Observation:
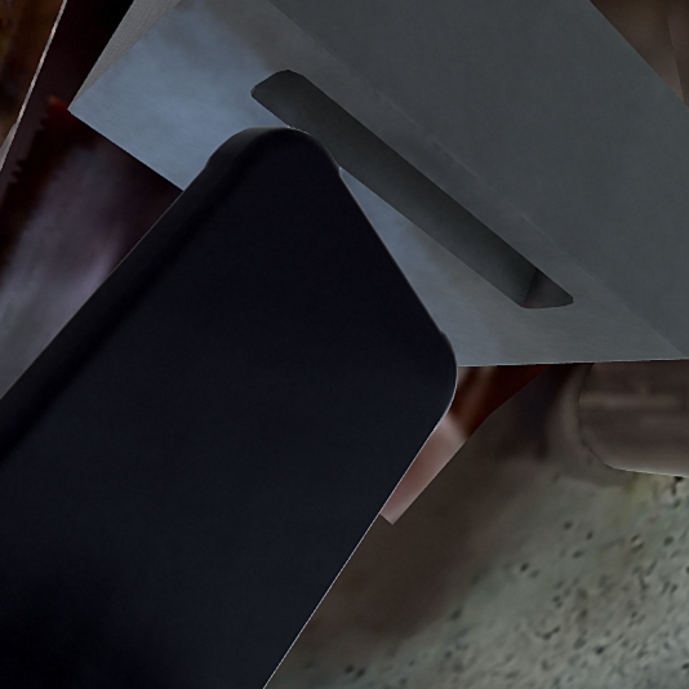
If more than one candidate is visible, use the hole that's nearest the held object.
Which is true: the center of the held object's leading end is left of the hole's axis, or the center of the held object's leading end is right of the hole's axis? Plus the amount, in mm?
Left, 4.6 mm
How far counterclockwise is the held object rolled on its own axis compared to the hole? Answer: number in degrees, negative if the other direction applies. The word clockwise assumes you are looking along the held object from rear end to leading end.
-16
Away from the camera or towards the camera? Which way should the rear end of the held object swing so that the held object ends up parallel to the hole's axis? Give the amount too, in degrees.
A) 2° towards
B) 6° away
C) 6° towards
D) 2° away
D
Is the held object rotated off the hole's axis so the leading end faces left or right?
Right
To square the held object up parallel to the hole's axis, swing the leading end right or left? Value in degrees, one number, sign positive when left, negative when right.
12
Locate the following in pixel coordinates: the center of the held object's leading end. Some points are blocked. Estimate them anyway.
[380, 251]
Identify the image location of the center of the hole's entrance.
[424, 205]
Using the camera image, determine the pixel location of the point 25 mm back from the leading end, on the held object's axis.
[311, 343]
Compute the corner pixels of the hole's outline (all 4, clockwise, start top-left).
[245, 92], [289, 64], [581, 304], [524, 310]
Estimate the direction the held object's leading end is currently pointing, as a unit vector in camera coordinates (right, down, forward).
[0.57, -0.75, 0.33]
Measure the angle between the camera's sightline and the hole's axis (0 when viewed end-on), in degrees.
62°
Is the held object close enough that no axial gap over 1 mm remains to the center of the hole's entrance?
No
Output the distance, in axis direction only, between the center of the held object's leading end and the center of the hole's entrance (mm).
14.3 mm
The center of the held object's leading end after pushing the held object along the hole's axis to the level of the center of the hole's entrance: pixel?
[404, 195]
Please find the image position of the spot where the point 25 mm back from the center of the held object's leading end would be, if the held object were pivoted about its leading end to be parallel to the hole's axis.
[334, 357]
